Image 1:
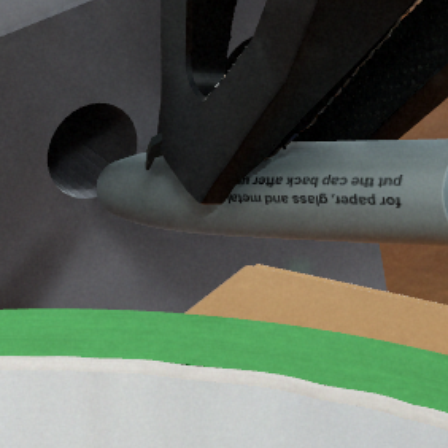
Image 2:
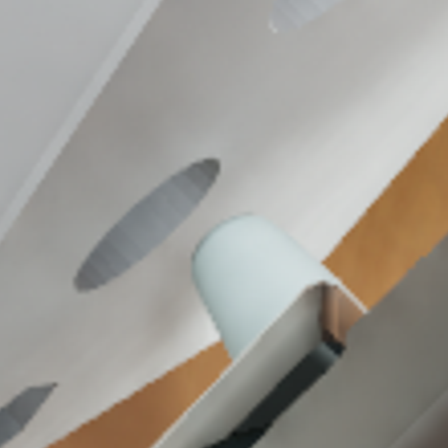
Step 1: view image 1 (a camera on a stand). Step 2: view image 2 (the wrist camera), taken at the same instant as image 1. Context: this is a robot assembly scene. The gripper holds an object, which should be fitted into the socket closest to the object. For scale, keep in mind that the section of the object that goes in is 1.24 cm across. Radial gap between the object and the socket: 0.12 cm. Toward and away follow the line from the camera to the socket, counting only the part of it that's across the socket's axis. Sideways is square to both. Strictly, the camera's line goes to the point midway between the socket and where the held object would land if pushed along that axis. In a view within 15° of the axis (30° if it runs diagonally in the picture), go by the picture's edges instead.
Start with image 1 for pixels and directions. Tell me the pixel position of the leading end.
x=114, y=188

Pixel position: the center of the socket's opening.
x=92, y=151

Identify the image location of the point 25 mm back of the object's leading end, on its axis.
x=204, y=189

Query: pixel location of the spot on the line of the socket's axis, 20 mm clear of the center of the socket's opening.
x=157, y=197

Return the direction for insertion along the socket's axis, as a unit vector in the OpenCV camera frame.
[-0.41, -0.34, 0.84]

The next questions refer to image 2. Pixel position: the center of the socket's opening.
x=148, y=225

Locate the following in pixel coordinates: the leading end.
x=224, y=239

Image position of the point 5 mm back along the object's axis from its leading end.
x=258, y=284

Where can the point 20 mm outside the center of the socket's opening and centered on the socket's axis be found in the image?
x=325, y=415

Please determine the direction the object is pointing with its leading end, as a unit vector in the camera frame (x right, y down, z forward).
[-0.59, -0.74, 0.33]

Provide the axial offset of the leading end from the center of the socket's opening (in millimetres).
4 mm

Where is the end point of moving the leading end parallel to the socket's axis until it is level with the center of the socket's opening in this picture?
x=189, y=202

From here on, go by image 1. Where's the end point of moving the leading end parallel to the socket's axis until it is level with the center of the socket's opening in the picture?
x=102, y=179

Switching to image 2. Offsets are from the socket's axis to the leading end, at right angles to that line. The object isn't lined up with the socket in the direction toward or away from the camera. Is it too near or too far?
Too far

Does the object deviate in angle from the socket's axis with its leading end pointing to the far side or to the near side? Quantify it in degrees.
Far side, 19°

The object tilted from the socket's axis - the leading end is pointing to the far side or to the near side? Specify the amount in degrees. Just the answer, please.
Far side, 19°

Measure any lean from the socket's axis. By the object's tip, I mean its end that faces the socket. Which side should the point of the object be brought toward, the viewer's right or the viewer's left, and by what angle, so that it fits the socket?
The viewer's left, 5°

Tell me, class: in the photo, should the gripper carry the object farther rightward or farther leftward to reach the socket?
It should carry it farther leftward.
